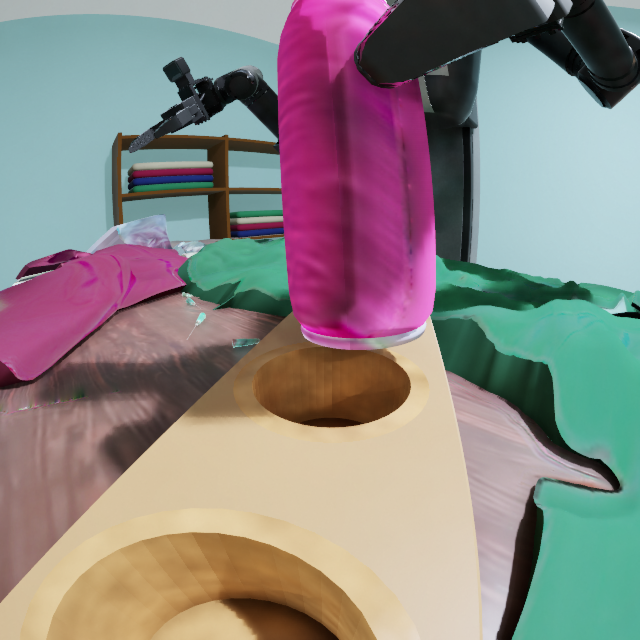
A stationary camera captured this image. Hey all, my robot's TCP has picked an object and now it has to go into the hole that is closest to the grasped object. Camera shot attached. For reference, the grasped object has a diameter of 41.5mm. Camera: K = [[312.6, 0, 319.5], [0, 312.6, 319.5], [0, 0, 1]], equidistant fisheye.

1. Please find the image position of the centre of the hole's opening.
[331, 378]
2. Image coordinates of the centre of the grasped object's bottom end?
[363, 327]
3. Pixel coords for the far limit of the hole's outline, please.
[335, 346]
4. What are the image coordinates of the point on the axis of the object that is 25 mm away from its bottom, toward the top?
[360, 241]
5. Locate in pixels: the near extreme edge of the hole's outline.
[325, 427]
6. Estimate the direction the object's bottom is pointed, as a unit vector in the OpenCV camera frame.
[0.07, 0.96, 0.27]
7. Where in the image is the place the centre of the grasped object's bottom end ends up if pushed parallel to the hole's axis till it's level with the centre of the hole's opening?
[362, 362]
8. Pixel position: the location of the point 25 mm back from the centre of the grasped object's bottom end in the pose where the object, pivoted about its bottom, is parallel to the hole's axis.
[365, 241]
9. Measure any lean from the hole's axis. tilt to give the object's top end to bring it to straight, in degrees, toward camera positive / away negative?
+3°
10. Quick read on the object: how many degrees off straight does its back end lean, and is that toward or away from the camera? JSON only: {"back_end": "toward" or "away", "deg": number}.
{"back_end": "away", "deg": 3}
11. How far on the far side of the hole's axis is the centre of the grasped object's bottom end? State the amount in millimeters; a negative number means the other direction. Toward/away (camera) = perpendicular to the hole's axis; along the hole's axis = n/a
10.4
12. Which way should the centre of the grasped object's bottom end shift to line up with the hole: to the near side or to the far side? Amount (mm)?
10.4 mm to the near side
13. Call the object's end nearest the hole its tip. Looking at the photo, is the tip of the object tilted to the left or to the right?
To the right.
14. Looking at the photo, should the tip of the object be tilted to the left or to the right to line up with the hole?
To the left.
